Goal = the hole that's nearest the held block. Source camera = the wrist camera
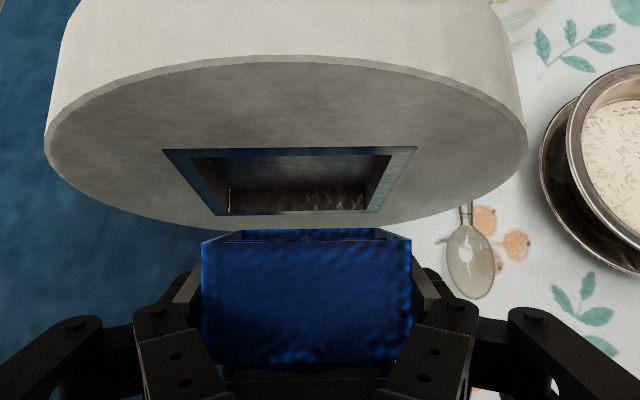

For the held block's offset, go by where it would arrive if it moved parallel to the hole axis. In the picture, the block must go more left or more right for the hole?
More left
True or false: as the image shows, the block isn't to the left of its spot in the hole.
True
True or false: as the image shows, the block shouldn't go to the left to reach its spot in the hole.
False
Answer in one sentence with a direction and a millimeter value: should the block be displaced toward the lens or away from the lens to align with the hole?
It should be displaced 3.3 mm away from the lens.
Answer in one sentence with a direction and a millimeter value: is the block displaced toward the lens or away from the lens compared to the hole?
It is displaced 3.3 mm toward the lens.
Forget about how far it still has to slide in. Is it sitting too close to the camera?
Yes
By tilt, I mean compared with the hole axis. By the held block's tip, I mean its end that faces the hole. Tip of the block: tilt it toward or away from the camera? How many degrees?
Away, 17°
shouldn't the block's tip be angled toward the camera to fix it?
no
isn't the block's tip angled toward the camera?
yes
